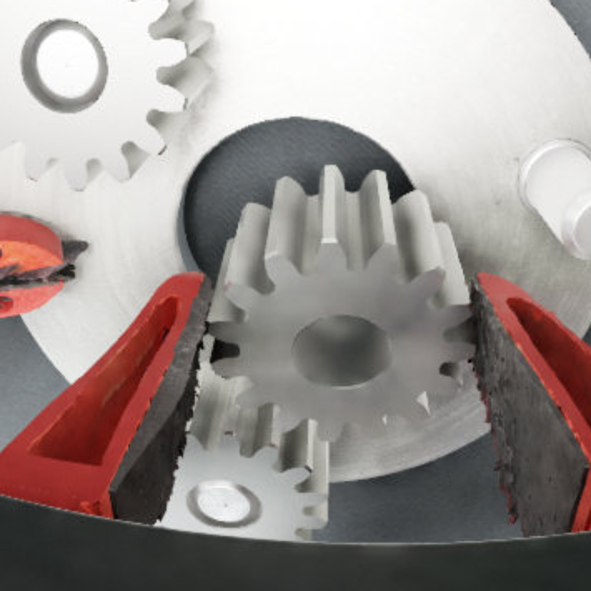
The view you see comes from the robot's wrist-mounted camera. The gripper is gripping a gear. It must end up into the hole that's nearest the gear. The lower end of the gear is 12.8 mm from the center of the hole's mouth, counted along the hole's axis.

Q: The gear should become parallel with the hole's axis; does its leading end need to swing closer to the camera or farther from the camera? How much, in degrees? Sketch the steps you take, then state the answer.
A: If it were straight, the gear would be seen about 27° from end-on
It's seen about 33° from end-on
Its rear end leans 33 - 27 = 6° farther from the camera, so its leading end points closer to the camera
So: 6° farther

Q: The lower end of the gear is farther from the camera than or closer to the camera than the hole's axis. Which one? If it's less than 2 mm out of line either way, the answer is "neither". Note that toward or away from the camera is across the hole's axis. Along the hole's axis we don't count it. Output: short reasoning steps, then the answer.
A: Leading end at [340, 266], hole at [299, 238]
Gap along the axis ≈ 12.8 mm
Pushed straight in, it lands at [339, 238]
Its miss has a component of 1.8 px closer to the camera
Scale that way ≈ 4.44 px/mm
Offset = 1.8 / 4.44 = 0.4 mm
So: neither
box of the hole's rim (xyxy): [175, 119, 424, 342]
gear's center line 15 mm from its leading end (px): [341, 314]
